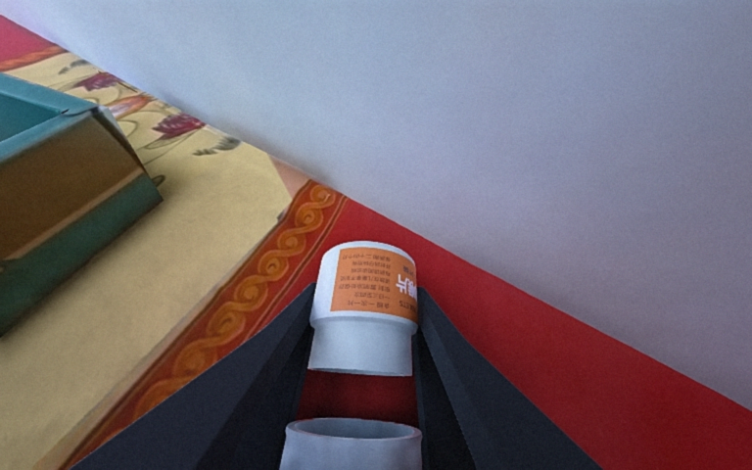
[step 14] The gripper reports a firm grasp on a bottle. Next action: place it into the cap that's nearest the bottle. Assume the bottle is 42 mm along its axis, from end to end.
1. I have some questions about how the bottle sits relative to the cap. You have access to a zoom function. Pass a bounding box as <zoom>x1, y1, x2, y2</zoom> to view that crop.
<zoom>250, 200, 520, 470</zoom>
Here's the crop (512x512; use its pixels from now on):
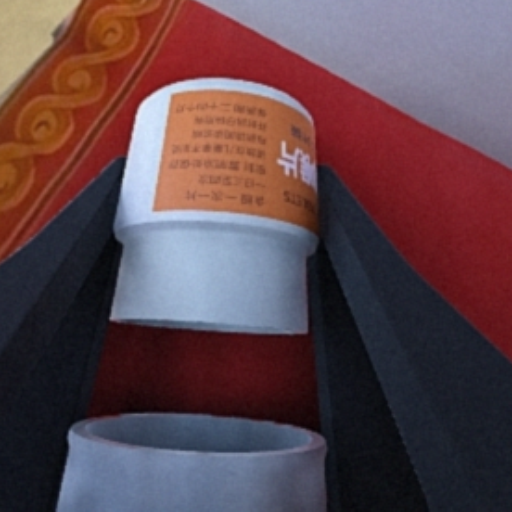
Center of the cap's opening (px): [199, 429]
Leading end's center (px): [209, 327]
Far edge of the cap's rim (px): [200, 415]
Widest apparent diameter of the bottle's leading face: 198 px
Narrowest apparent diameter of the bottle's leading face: 9 px
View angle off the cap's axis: 83°
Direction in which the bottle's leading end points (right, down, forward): [-0.05, 0.84, -0.55]
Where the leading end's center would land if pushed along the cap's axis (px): [201, 432]
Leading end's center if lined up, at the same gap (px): [207, 327]
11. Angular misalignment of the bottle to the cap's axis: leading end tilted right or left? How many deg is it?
0°
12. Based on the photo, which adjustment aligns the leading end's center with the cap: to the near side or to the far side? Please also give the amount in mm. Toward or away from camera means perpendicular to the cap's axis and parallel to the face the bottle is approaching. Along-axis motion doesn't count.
Far side, 2 mm
